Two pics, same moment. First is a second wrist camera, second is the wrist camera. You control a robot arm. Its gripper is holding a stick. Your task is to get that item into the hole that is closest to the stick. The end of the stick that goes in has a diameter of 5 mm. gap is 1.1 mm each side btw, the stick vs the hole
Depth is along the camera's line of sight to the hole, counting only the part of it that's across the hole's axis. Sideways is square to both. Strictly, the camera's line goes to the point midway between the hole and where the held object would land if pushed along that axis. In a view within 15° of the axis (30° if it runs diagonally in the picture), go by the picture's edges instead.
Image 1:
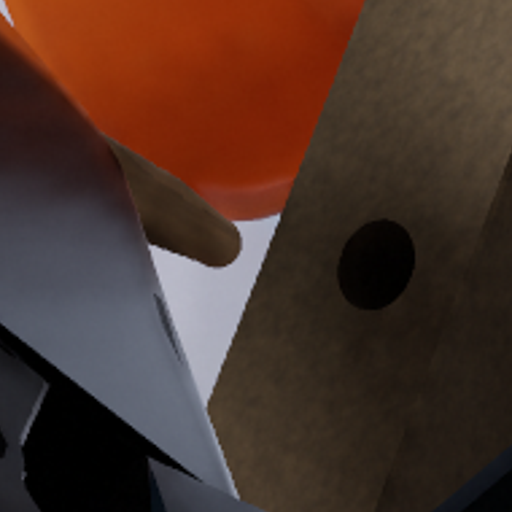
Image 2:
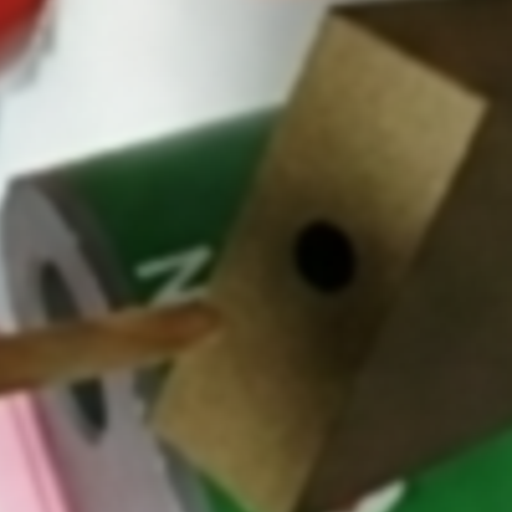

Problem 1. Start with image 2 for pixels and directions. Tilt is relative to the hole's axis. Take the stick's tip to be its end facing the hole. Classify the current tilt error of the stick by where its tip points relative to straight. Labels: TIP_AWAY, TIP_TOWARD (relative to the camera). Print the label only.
TIP_AWAY
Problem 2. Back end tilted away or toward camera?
toward
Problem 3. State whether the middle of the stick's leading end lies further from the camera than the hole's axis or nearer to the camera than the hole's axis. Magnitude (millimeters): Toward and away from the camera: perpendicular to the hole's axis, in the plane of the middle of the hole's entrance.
further, 2.0 mm
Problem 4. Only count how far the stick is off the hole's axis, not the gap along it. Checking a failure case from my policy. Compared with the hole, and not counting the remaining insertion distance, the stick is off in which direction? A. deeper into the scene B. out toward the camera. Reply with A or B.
A
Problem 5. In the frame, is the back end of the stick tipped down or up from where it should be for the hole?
up
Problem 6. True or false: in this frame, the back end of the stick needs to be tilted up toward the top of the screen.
False
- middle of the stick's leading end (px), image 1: x=231, y=251
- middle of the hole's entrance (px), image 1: x=375, y=264
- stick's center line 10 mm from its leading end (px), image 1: x=147, y=202
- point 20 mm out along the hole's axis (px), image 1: x=215, y=192
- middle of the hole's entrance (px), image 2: x=324, y=257
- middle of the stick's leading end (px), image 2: x=217, y=321
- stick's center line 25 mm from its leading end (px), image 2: x=47, y=355
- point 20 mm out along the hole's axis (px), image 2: x=204, y=291
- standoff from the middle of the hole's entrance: 17.1 mm
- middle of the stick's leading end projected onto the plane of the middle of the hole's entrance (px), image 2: x=318, y=289
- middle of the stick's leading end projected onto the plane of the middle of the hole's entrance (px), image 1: x=368, y=309
